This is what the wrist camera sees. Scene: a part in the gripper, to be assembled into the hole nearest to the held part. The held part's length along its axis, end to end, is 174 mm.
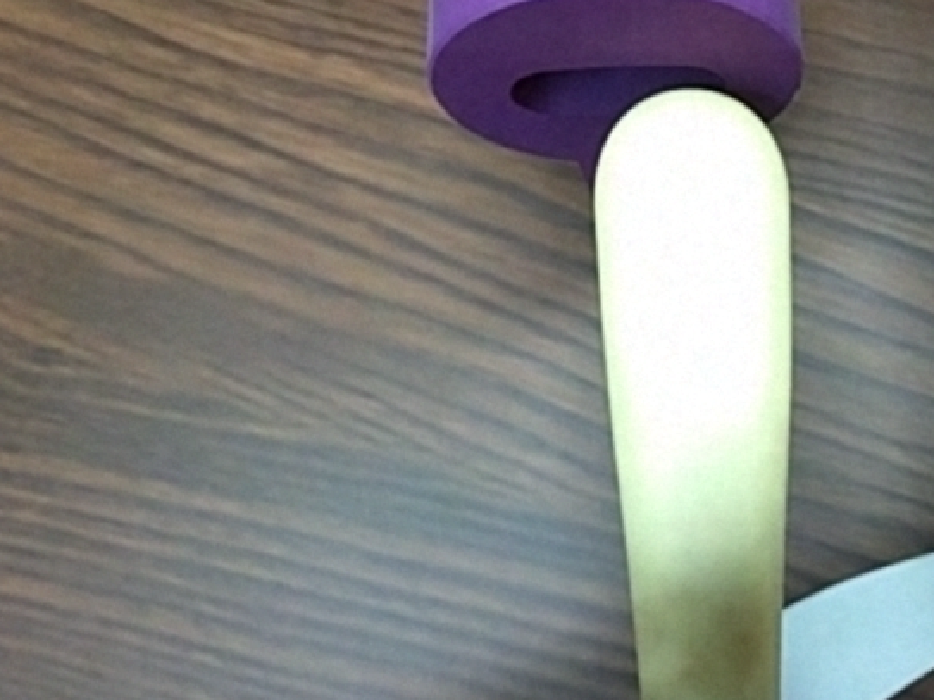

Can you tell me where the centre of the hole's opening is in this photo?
(618, 91)

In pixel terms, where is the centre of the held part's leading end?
(686, 93)

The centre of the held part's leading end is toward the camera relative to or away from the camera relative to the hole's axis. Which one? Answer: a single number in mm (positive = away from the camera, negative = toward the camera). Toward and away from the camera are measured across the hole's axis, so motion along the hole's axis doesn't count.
-3.5

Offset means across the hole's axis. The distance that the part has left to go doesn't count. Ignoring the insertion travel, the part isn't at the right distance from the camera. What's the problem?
It's too close to the camera.

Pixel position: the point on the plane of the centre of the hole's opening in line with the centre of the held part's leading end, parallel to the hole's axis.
(685, 75)

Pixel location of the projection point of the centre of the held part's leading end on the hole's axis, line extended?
(619, 109)

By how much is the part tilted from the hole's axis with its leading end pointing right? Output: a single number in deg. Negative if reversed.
1
